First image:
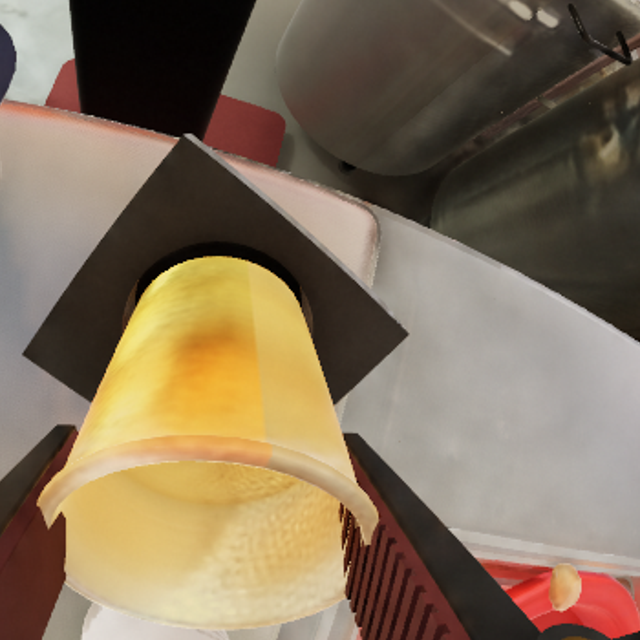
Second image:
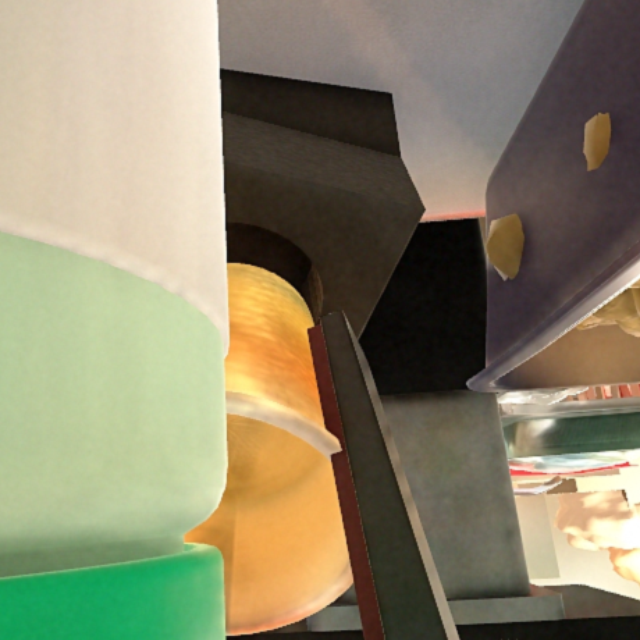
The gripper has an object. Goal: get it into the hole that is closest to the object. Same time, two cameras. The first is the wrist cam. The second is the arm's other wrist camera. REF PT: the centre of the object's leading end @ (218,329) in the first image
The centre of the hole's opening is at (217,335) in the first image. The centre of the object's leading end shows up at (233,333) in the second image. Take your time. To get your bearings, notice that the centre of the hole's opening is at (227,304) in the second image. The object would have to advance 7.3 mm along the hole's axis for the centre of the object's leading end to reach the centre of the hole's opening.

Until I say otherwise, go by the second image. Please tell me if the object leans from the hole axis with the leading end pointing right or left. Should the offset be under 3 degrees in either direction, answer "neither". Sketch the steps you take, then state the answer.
Leading end at (233,333)
50 mm back along its center line: (218,453)
If it were straight, that would be at (235,484)
The difference has a component of 16.5 px left
At about 4.59 px/mm, that's 16.5 / 4.59 = 3.6 mm
Its tail end leans asin(3.6 / 50) = 4° that way, so its leading end points right
Answer: Right

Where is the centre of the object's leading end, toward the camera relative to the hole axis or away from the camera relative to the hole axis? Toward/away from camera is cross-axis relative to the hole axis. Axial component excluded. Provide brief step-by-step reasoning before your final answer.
The second image: leading end at (233,333), hole at (227,304)
The first image: leading end at (218,329), hole at (217,335)
Let g be the gap along the axis, d the offset away from the second image's camera, and s the offset to the right in the second image
s ≈ 1.8 mm
In the second image it looks 8.4 mm out along the axis: 0.64 g + 0.77 d - 0.01 s = 8.4
In the first image it looks -1.9 mm out along the axis: 0.39 g - 0.84 d - 0.38 s = -1.9
Solving: g = 7.3 mm, d = 4.8 mm
Answer: Away

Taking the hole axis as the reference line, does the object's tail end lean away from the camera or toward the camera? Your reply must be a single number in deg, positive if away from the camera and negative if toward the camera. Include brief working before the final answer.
Leading end at (233,333)
50 mm back along its center line: (218,453)
If it were straight, that would be at (235,484)
The difference has a component of 27.1 px toward the camera
At about 2.73 px/mm, that's 27.1 / 2.73 = 9.9 mm
Its tail end leans asin(9.9 / 50) = 11° that way, so its leading end points away from the camera
Answer: -11
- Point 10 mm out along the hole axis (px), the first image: (217,350)
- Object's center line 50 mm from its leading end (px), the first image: (211,472)
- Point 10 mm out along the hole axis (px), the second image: (227,327)
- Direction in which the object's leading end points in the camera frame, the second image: [0.01, -0.47, 0.88]
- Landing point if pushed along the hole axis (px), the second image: (233,316)
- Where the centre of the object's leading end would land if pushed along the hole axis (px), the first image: (219,319)

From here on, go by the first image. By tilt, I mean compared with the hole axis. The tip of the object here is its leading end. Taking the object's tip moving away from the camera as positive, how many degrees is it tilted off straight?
-12°

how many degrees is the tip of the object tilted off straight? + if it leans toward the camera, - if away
+12°

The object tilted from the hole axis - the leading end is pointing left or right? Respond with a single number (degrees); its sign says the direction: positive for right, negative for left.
1
